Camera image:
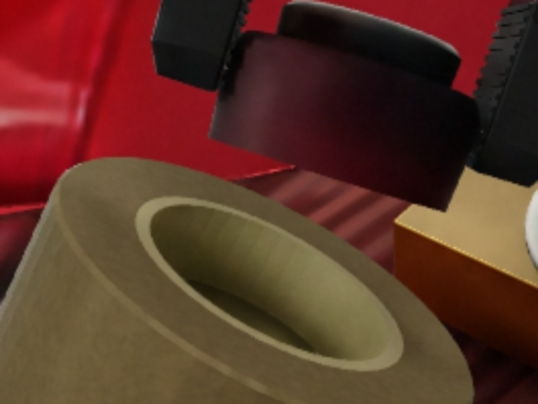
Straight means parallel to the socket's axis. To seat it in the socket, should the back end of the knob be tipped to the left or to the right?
right
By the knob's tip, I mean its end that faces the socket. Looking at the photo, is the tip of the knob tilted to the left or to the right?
To the right.
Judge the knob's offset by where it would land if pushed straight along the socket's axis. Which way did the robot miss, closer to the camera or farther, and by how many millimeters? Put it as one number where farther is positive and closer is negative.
+4.7 mm
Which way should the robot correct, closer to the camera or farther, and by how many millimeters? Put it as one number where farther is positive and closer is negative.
-4.7 mm
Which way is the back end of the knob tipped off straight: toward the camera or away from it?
The back end is tipped away from the camera.
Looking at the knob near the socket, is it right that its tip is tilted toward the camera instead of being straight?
Yes
